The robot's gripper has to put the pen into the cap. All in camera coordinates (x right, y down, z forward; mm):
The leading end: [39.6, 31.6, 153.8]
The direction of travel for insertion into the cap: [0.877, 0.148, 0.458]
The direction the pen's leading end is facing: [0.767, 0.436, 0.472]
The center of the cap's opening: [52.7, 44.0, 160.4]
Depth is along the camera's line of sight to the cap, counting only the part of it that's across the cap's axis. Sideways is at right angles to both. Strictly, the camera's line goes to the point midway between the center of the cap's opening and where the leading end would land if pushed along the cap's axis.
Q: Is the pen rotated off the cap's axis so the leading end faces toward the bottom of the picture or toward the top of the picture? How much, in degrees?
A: down, 16.4°
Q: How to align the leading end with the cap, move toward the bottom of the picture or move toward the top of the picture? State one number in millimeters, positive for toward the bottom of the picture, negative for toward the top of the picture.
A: 9.9
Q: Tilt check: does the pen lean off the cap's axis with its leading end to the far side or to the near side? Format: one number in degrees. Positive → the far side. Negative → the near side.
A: 6.8
